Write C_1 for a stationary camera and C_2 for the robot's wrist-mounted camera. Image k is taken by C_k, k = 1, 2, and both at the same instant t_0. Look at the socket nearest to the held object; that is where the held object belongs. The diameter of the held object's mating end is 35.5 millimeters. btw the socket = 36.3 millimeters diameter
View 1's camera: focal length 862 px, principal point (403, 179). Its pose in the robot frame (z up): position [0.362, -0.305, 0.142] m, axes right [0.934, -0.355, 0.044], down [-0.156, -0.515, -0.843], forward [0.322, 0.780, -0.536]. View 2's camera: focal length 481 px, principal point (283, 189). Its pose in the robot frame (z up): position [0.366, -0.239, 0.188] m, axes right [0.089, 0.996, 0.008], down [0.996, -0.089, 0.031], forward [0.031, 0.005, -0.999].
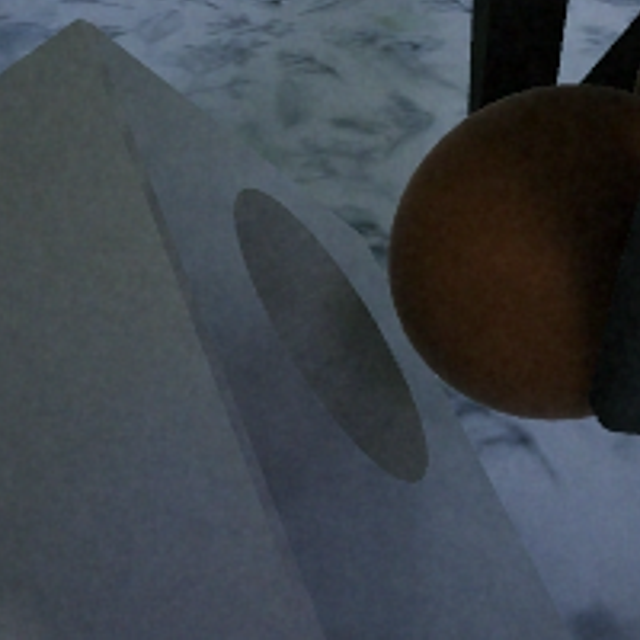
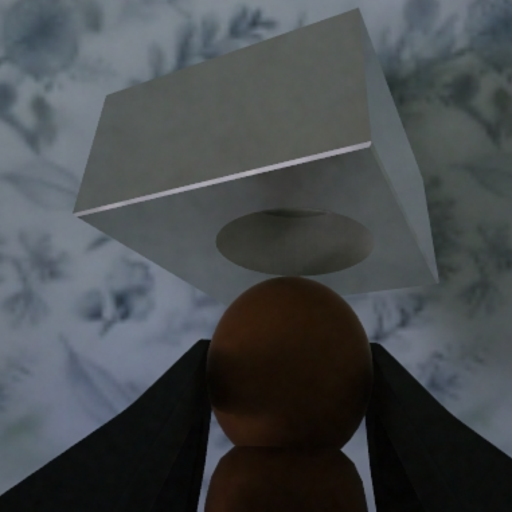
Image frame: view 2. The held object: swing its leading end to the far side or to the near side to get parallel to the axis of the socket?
Far side
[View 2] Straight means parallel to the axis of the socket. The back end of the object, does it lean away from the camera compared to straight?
Yes
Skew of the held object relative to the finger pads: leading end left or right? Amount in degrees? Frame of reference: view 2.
0°
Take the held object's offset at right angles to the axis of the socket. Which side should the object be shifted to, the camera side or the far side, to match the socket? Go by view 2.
The camera side, 6 mm.
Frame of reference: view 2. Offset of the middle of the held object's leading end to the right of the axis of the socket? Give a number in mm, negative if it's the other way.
-1
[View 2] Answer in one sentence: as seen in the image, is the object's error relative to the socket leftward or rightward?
Its error is leftward.
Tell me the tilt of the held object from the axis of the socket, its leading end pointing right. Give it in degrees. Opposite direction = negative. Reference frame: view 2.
+1
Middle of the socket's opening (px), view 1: (336, 327)
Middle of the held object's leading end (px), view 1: (408, 335)
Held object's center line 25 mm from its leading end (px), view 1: (604, 224)
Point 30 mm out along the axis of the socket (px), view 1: (570, 178)
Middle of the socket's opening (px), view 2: (294, 246)
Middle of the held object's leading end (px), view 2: (291, 279)
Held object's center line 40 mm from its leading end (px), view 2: (287, 476)
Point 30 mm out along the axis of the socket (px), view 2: (293, 385)
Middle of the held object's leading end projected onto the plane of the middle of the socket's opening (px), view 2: (291, 257)
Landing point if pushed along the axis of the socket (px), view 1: (367, 361)
